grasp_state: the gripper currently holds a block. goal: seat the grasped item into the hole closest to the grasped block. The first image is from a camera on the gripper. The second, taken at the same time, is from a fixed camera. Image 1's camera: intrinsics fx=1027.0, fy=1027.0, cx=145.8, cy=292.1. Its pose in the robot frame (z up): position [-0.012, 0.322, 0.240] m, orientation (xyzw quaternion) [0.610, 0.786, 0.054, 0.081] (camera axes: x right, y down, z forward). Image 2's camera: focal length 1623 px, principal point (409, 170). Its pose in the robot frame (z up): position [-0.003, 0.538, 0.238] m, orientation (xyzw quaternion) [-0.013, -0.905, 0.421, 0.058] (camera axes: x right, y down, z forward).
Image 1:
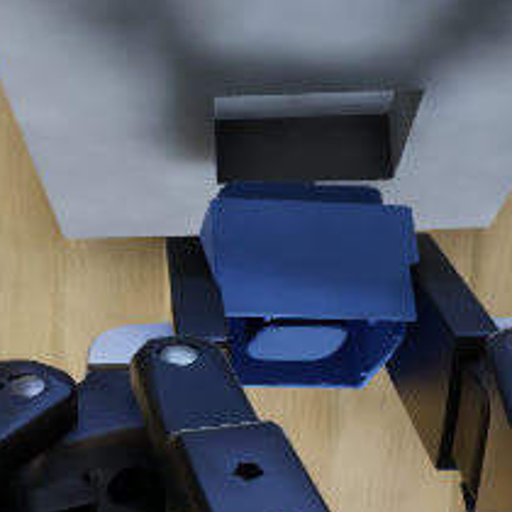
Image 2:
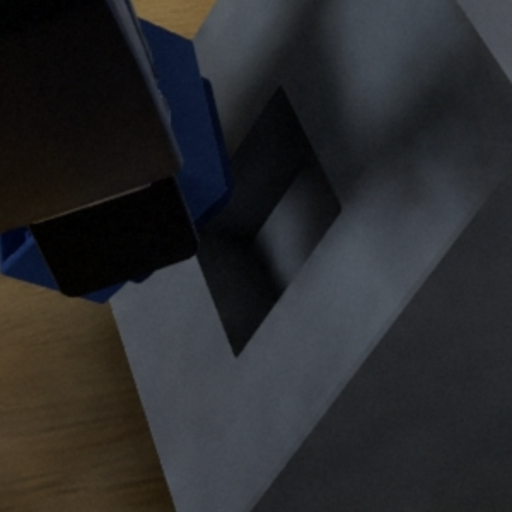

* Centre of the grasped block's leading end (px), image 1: (285, 222)
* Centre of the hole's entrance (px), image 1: (310, 141)
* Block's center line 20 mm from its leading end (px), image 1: (295, 332)
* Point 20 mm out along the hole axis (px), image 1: (316, 250)
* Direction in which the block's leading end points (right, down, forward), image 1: [-0.02, -0.91, 0.42]
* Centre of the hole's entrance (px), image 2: (258, 219)
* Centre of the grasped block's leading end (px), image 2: (172, 180)
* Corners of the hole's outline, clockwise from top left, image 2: (280, 83), (343, 209), (235, 360), (184, 227)
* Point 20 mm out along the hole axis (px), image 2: (153, 190)
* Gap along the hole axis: 14.7 mm
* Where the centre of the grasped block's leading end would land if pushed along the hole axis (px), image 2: (248, 201)
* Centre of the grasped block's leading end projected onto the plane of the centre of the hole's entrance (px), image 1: (281, 144)
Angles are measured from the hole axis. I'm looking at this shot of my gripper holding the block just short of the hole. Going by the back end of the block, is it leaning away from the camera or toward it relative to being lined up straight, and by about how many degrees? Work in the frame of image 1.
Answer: Toward the camera, 5.6°
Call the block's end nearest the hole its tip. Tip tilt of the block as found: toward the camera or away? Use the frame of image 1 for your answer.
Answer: As found, the tip is tilted 5.6° away from the camera.
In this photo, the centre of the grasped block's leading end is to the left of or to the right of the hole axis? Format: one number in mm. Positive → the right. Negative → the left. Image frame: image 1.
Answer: -5.0
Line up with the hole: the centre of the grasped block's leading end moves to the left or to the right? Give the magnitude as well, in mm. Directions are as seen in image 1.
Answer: Right, 5.0 mm
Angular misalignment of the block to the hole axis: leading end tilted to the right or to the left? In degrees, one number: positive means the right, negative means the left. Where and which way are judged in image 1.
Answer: -2.5
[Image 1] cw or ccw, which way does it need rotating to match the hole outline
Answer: ccw
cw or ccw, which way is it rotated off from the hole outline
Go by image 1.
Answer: cw
